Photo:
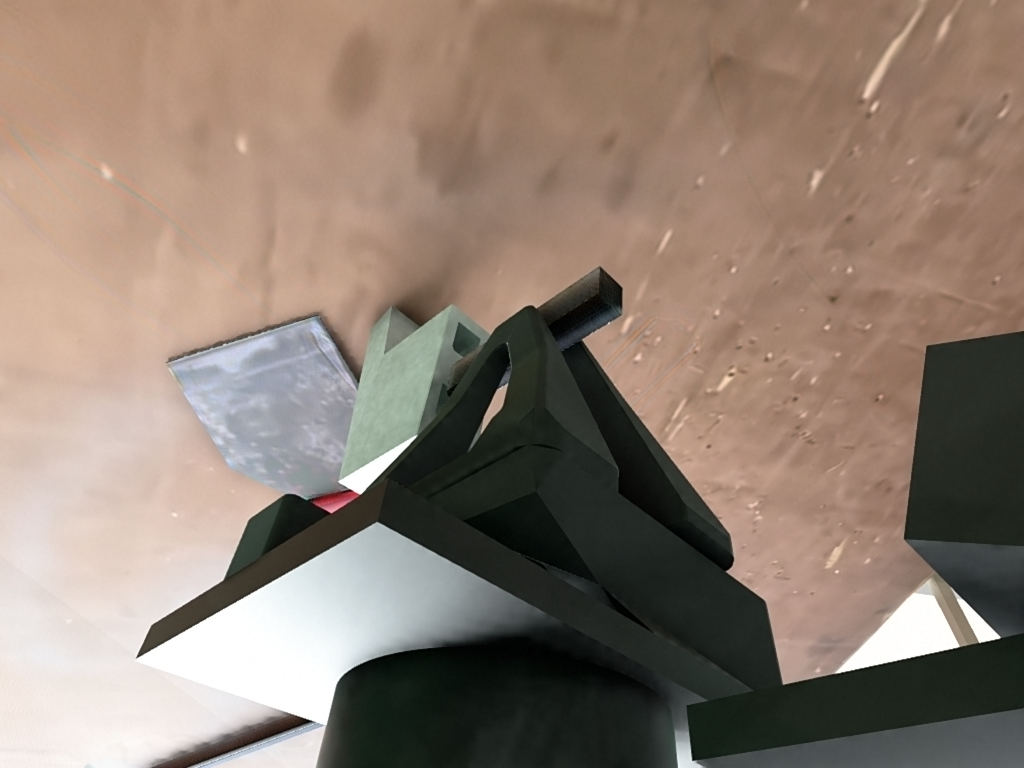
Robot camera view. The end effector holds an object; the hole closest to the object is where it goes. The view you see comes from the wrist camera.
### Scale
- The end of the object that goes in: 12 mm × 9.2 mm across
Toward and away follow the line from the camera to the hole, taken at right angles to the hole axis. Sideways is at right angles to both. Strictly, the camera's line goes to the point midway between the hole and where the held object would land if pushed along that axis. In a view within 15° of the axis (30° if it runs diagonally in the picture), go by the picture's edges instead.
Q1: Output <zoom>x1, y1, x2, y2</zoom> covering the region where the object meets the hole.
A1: <zoom>370, 350, 510, 490</zoom>
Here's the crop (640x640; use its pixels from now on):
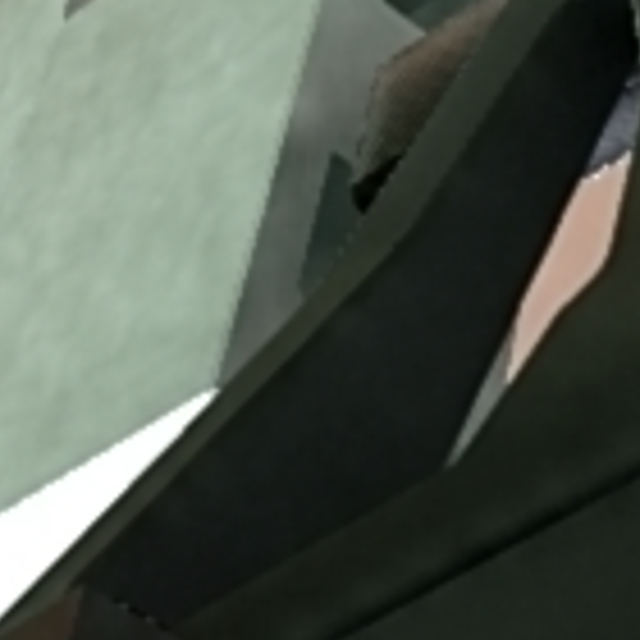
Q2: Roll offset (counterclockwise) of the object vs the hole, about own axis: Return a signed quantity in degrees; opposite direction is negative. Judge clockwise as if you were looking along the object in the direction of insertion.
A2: 1
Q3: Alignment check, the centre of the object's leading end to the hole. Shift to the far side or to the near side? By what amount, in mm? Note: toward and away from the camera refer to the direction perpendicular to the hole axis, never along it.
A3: 4.0 mm to the near side
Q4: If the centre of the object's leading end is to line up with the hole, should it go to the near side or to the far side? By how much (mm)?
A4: 4.0 mm to the near side
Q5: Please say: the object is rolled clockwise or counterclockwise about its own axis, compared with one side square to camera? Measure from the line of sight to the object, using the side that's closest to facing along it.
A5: Counterclockwise
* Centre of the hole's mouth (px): (371, 263)
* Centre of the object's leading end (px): (414, 169)
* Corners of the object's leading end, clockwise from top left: (377, 66), (479, 140), (451, 274), (344, 200)
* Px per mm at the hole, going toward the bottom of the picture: 15.3
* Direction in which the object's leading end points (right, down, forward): [-0.70, 0.40, 0.59]
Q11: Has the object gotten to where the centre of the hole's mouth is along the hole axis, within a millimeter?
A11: No
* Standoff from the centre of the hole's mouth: 4.0 mm
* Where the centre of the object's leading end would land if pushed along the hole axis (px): (374, 194)
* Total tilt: 1°
